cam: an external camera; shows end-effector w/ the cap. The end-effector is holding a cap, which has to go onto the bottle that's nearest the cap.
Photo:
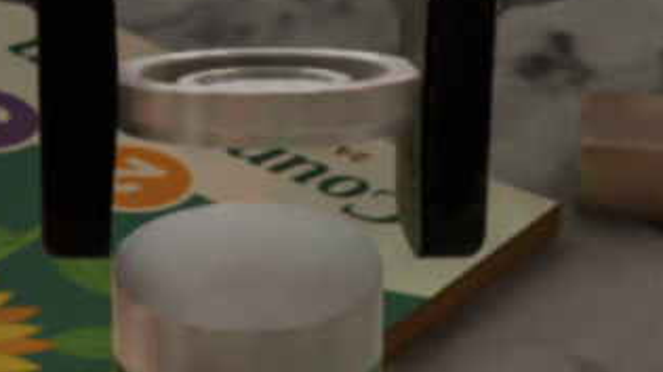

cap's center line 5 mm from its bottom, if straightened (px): (267, 80)
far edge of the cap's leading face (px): (267, 100)
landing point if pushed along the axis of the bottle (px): (264, 252)
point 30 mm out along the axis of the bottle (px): (253, 6)
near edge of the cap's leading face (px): (264, 150)
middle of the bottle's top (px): (249, 263)

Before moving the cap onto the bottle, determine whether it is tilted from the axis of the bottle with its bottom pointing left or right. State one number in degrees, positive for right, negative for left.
+2.0

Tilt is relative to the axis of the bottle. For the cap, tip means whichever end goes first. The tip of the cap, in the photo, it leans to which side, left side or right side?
right
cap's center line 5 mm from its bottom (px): (265, 76)
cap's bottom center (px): (266, 123)
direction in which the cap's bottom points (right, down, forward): [-0.01, 0.98, 0.21]

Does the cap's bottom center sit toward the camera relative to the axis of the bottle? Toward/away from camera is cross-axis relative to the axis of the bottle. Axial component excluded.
no

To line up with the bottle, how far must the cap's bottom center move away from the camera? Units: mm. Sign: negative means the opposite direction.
-2.5
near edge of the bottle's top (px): (247, 333)
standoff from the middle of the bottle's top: 15.6 mm

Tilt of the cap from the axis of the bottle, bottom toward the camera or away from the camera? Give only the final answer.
toward

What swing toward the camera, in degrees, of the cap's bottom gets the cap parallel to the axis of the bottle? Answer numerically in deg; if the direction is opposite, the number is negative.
-16.3
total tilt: 16.5°
